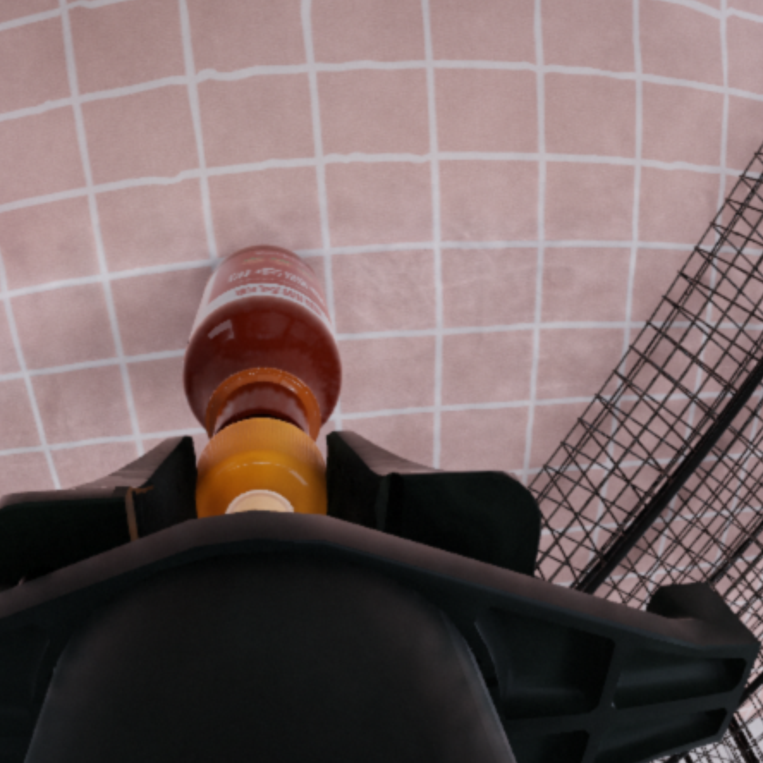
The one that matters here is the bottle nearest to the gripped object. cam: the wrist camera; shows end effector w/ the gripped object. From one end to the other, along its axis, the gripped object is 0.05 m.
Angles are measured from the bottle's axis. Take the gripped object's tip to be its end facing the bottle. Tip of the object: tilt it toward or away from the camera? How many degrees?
Toward, 4.2°
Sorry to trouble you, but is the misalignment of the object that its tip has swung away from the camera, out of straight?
Yes
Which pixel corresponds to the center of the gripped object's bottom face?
(261,477)
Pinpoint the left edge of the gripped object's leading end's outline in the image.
(196,477)
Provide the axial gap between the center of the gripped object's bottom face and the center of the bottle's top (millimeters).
4
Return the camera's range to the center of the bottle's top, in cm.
17.2 cm
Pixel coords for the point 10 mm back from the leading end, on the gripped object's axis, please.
(261,496)
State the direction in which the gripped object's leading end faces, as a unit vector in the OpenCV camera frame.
[-0.05, -0.49, 0.87]
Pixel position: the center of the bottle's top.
(260,453)
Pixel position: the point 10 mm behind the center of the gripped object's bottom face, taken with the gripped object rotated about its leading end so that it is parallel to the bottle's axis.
(260,499)
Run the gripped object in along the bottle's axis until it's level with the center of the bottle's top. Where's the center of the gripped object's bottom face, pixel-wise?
(261,468)
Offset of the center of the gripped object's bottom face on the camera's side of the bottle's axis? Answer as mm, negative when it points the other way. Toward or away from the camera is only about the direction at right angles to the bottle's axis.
-5
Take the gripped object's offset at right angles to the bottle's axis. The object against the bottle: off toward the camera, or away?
away
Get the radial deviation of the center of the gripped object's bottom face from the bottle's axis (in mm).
5
